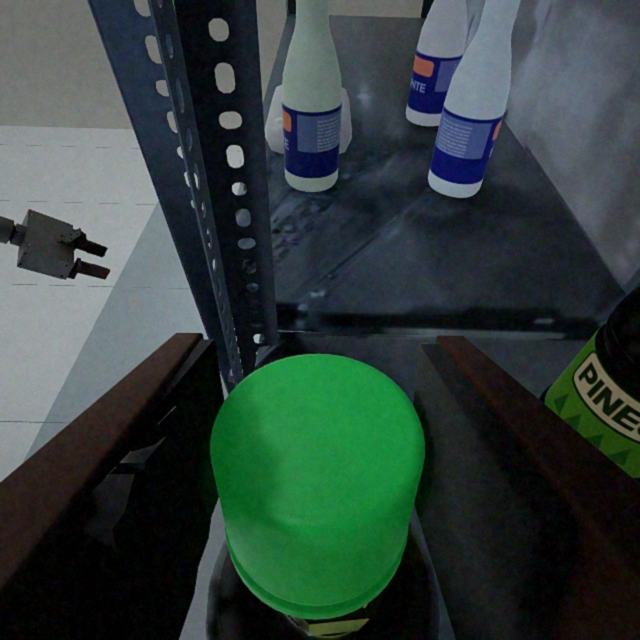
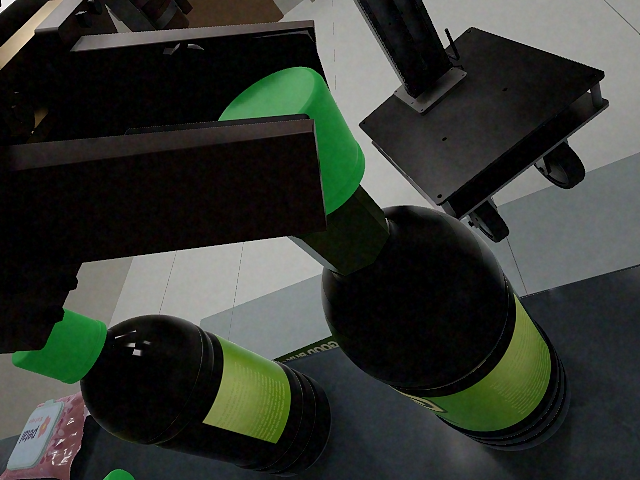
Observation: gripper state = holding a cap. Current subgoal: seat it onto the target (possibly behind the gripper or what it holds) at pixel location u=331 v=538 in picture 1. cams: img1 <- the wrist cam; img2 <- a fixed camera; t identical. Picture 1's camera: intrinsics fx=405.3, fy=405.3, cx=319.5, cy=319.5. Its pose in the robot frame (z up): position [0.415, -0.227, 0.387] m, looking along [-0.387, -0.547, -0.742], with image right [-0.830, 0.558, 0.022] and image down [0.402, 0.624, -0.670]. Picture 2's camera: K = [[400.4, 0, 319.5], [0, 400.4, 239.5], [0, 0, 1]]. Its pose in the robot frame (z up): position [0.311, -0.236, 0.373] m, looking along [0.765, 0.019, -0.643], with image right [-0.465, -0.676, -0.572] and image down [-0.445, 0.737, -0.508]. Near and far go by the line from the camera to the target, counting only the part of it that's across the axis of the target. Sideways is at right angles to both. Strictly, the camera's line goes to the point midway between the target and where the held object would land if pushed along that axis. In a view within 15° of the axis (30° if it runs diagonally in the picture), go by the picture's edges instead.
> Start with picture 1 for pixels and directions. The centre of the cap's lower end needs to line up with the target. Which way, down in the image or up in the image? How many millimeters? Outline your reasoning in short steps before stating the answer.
Leading end at (316,514), target at (331,538)
Gap along the axis ≈ 4.1 mm
Pushed straight on, it lands at (316,521)
Its miss has a component of 16.6 px up in the image
Scale that way ≈ 6.17 px/mm
Offset = 16.6 / 6.17 = 2.7 mm
Answer: down, 2.7 mm

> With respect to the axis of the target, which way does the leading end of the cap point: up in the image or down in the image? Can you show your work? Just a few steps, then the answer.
Leading end at (316,514)
20 mm back along its center line: (317,444)
If it were straight, that would be at (319,467)
The difference has a component of 24.1 px up in the image
At about 7.02 px/mm, that's 24.1 / 7.02 = 3.4 mm
Its rear end leans asin(3.4 / 20) = 10° that way, so its leading end points down in the image
Answer: down

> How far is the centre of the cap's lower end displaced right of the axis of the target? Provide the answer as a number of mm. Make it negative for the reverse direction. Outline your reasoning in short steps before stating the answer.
Leading end at (316,514), target at (331,538)
Gap along the axis ≈ 4.1 mm
Pushed straight on, it lands at (316,521)
Its miss has a component of 15.5 px left
Scale that way ≈ 5.66 px/mm
Offset = 15.5 / 5.66 = 2.7 mm
Answer: -2.7

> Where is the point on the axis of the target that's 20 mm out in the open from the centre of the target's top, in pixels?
(338,499)

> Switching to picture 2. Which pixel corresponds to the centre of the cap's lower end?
(312,180)

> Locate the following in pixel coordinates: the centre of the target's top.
(313,200)

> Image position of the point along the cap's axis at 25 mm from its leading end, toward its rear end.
(264,105)

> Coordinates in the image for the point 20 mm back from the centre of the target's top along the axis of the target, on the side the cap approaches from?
(265,152)

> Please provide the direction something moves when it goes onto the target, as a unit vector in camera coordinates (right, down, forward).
[0.57, 0.51, 0.64]

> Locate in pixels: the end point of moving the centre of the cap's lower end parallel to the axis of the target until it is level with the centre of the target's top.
(321,189)
